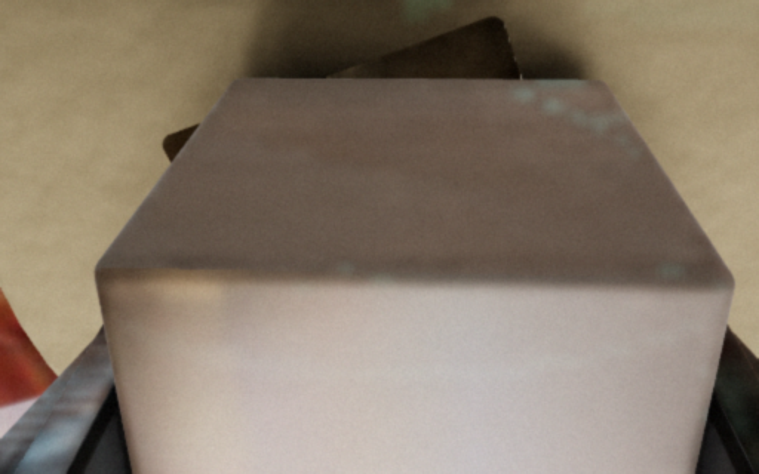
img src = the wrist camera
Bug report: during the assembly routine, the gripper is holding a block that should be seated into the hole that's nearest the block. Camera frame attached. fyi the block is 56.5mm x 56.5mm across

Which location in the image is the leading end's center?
(415, 243)

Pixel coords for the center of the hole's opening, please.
(387, 234)

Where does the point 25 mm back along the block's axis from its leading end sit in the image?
(412, 327)

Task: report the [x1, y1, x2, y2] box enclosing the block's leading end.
[230, 75, 608, 386]

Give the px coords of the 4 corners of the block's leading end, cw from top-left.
(230, 75), (608, 77), (572, 386), (259, 378)

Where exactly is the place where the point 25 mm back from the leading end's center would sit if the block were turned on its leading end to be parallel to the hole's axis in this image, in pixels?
(413, 329)

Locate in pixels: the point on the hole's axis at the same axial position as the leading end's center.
(386, 243)

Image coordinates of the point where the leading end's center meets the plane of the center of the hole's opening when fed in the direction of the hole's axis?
(415, 234)

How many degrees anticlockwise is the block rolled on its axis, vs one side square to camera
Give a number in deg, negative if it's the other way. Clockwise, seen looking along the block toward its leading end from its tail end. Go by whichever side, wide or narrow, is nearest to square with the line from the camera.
1

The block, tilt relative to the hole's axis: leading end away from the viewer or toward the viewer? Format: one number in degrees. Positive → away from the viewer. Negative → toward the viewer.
1

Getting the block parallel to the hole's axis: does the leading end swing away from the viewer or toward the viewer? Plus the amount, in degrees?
1° toward

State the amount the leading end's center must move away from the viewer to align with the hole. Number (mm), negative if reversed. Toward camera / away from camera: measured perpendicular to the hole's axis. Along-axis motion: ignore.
0.3

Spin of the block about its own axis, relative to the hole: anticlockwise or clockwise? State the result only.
clockwise

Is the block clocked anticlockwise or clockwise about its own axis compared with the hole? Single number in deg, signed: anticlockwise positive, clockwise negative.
-21

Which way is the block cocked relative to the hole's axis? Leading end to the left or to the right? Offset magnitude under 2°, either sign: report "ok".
ok

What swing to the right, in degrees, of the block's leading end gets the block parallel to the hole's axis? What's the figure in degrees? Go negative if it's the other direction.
0

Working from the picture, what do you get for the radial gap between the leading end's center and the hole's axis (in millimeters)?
4.7
